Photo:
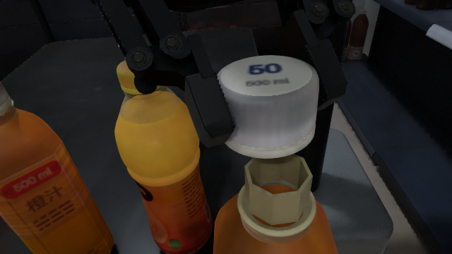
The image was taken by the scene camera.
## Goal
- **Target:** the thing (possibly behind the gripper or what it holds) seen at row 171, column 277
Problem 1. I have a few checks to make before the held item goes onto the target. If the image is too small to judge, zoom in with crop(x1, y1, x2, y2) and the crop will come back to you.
crop(180, 50, 370, 240)
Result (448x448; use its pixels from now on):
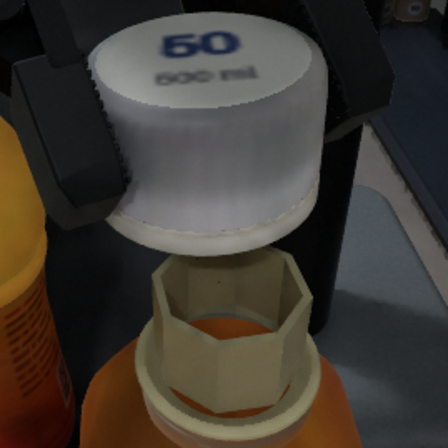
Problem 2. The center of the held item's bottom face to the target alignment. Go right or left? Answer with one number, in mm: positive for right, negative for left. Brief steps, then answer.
Lower end at (203, 183), target at (229, 285)
Gap along the axis ≈ 22.4 mm
Pushed straight on, it lands at (201, 289)
Its miss has a component of 28.0 px left
Scale that way ≈ 6.07 px/mm
Offset = 28.0 / 6.07 = 4.6 mm
Answer: 4.6
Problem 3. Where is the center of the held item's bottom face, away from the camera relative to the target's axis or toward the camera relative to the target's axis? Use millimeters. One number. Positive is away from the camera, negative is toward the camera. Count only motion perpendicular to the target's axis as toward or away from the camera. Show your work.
Lower end at (203, 183), target at (229, 285)
Gap along the axis ≈ 22.4 mm
Pushed straight on, it lands at (201, 289)
Its miss has a component of 5.4 px toward the camera
Scale that way ≈ 4.35 px/mm
Offset = 5.4 / 4.35 = 1.2 mm
Answer: -1.2
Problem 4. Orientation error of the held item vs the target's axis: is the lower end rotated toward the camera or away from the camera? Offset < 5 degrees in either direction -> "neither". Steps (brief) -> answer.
If it were straight, the held item would be seen about 52° from end-on
It's seen about 54° from end-on
Its back end leans 54 - 52 = 2° away from the camera, so its lower end points toward the camera
Answer: neither
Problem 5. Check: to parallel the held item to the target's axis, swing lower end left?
Yes
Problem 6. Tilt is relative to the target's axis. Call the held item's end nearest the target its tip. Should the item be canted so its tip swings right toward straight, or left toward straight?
Left
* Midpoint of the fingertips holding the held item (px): (228, 170)
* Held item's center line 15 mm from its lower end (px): (201, 93)
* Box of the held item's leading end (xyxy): [94, 125, 317, 257]
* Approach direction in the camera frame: [0.07, 0.79, 0.60]
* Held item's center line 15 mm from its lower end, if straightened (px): (205, 94)
